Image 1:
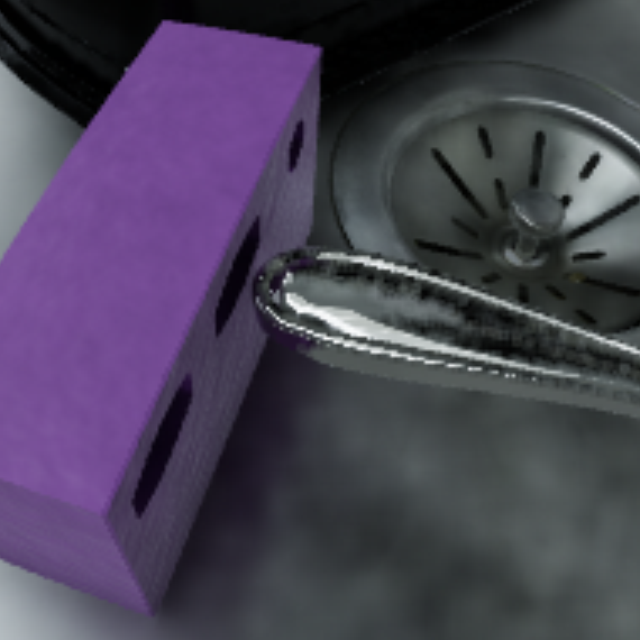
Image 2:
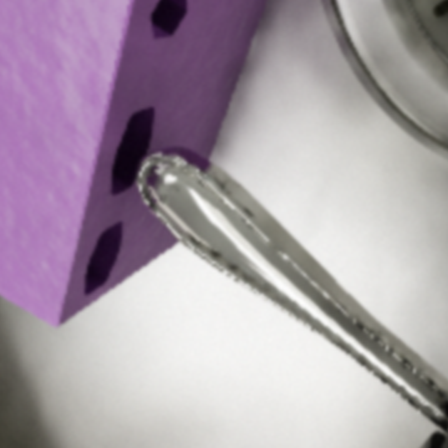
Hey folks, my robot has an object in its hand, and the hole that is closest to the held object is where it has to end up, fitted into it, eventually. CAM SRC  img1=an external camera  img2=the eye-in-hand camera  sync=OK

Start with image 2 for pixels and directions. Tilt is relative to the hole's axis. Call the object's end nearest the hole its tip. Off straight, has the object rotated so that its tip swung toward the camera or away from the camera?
Away from the camera
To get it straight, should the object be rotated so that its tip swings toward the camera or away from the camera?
Toward the camera
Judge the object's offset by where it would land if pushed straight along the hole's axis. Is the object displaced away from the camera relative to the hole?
Yes
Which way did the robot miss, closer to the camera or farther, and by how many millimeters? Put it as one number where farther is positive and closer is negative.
+1.0 mm
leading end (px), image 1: (256, 285)
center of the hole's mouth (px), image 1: (238, 274)
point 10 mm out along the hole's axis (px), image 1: (296, 289)
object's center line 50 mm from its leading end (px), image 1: (556, 359)
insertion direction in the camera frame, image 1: [-0.94, -0.28, 0.20]
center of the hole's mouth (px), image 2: (132, 152)
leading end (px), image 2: (146, 162)
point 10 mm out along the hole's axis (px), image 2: (171, 176)
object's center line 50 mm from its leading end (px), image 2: (316, 299)
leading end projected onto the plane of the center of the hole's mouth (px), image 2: (133, 154)
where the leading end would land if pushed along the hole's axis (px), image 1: (237, 280)
